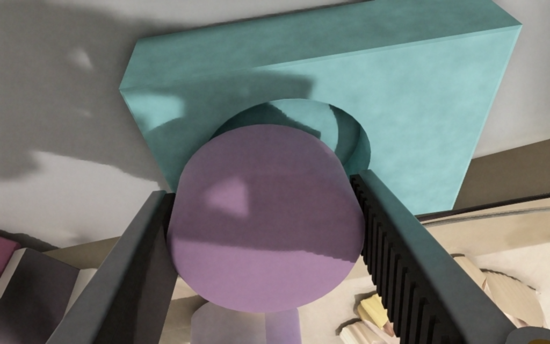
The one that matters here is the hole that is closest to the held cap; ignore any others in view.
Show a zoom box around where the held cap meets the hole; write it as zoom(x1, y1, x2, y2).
zoom(80, 0, 420, 340)
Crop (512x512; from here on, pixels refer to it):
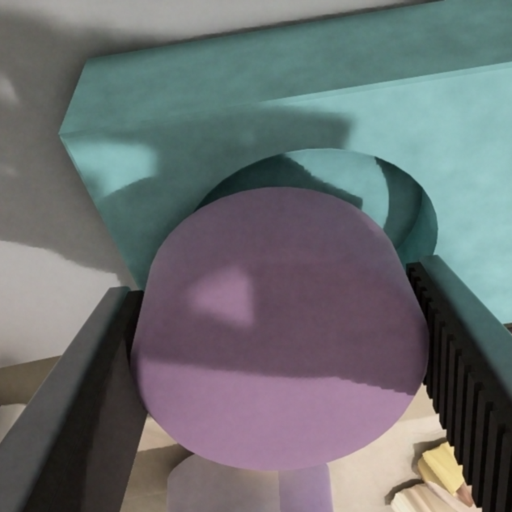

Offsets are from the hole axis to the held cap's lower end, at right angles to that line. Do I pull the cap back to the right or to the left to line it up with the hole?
right

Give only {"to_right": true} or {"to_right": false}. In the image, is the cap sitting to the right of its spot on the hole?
{"to_right": false}

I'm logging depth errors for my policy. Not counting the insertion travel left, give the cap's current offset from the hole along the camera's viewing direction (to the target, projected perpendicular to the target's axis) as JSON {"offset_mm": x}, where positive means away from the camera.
{"offset_mm": 4.9}

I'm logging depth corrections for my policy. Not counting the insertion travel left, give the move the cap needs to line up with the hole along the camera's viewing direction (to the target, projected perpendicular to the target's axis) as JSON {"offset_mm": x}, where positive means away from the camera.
{"offset_mm": -4.9}

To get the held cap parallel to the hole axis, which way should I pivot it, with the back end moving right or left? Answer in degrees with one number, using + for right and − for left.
-1

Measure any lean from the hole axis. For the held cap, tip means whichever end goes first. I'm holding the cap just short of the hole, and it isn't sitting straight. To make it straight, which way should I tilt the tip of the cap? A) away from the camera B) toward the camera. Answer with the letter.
B

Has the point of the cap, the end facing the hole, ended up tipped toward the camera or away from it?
Away from it
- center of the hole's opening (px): (311, 254)
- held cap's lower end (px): (276, 296)
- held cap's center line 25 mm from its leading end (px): (284, 380)
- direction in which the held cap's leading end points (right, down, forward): [-0.08, -0.56, 0.82]
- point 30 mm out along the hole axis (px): (329, 369)
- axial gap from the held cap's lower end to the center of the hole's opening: 6.8 mm
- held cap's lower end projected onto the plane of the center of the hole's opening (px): (274, 273)
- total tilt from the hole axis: 12 deg
